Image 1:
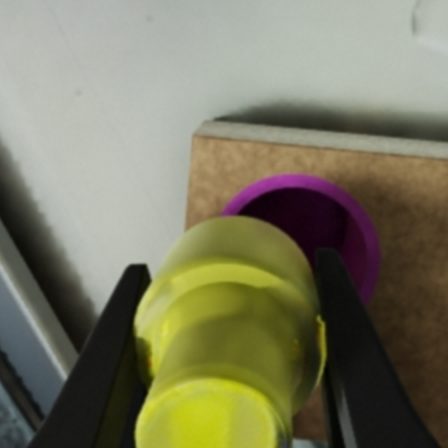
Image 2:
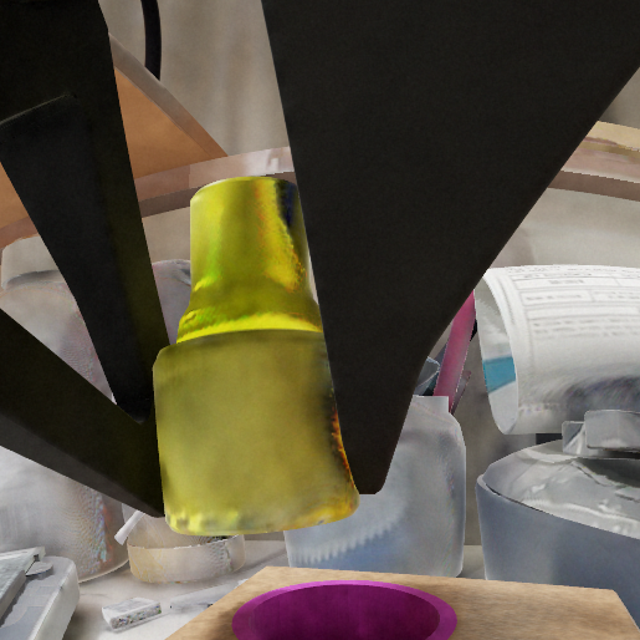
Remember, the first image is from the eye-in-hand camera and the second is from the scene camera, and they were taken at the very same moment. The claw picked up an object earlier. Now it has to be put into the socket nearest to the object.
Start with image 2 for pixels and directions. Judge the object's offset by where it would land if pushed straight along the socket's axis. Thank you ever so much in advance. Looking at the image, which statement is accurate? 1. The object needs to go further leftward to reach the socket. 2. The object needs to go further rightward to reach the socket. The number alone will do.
2
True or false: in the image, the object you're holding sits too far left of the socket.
True
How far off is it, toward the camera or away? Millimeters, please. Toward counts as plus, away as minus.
-1 mm
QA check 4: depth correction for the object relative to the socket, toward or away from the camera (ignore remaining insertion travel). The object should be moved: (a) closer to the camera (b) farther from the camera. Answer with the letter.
a
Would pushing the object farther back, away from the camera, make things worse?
Yes
